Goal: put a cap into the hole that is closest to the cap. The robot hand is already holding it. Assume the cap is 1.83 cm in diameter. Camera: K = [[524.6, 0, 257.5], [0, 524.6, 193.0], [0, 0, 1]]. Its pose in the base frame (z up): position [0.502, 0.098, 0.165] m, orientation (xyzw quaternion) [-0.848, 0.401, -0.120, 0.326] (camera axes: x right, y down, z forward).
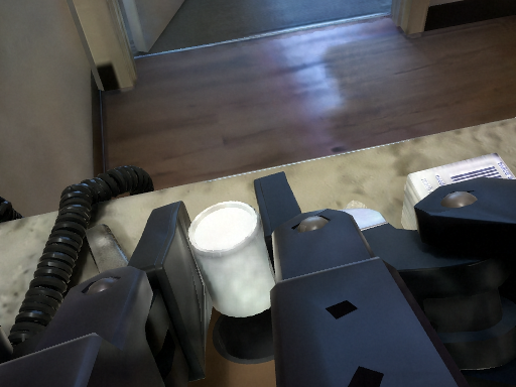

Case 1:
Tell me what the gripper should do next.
Swing the cap's rear end 12° away from the camera, pivoting on its leading end. Move the cap 4.7 mm towards the camera. Then guide it straight in.
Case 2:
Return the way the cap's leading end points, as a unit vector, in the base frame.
[0.02, -0.22, -0.98]
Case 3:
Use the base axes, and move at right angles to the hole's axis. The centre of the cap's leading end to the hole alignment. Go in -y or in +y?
-y
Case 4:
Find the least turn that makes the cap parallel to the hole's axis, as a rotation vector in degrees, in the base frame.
[-9, 7, -2]
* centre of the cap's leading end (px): [247, 284]
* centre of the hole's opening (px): [260, 324]
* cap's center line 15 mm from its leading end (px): [229, 240]
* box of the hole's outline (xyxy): [218, 293, 305, 359]
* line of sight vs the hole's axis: 48°
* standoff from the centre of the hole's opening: 7.9 mm
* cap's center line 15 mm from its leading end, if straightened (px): [227, 231]
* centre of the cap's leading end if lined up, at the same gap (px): [251, 298]
